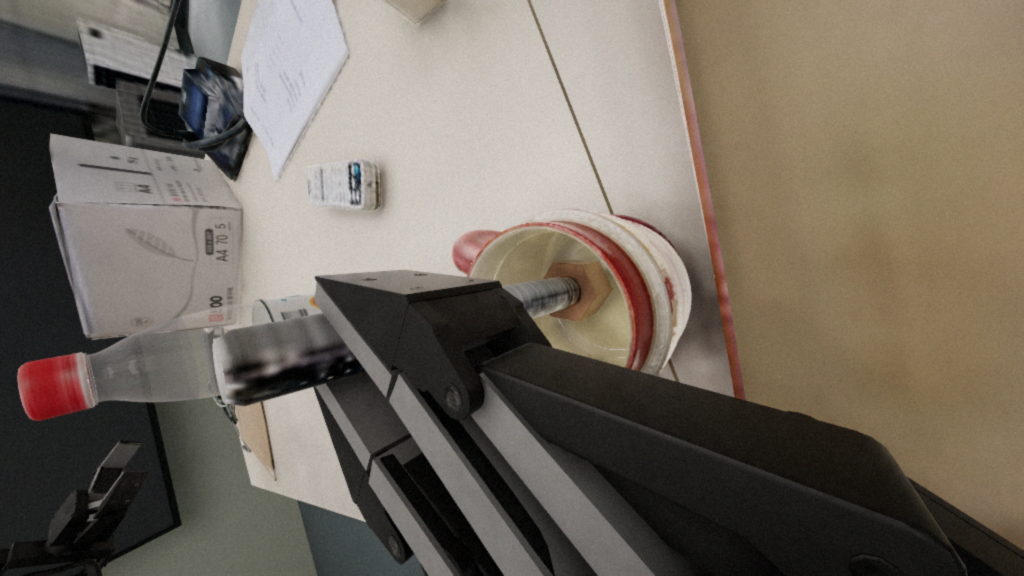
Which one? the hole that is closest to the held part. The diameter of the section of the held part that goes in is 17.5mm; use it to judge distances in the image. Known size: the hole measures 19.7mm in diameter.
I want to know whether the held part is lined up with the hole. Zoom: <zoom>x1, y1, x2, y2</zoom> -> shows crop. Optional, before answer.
<zoom>500, 250, 610, 360</zoom>
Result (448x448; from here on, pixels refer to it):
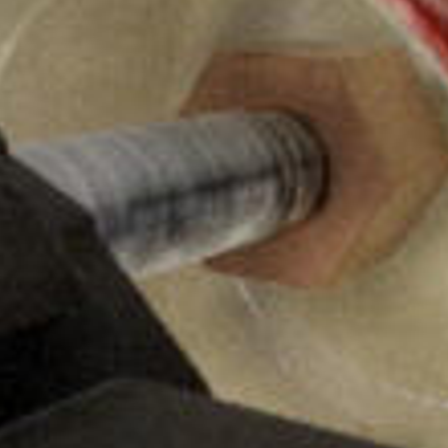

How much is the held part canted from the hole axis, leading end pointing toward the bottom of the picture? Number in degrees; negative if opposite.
2

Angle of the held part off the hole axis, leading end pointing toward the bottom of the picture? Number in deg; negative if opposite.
2

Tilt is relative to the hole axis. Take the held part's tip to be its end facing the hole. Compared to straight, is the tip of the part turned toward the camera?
Yes

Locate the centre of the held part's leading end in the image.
[276, 167]

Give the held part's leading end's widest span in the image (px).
110

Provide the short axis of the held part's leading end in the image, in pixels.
96

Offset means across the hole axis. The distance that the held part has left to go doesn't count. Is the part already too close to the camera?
Yes

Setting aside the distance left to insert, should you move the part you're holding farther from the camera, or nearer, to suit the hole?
Farther

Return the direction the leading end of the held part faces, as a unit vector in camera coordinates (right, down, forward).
[0.64, -0.11, 0.76]

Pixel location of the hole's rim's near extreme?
[327, 151]

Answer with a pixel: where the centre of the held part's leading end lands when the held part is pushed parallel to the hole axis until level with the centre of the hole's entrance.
[279, 166]

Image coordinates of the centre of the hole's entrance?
[265, 170]

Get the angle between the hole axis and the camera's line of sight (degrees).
28
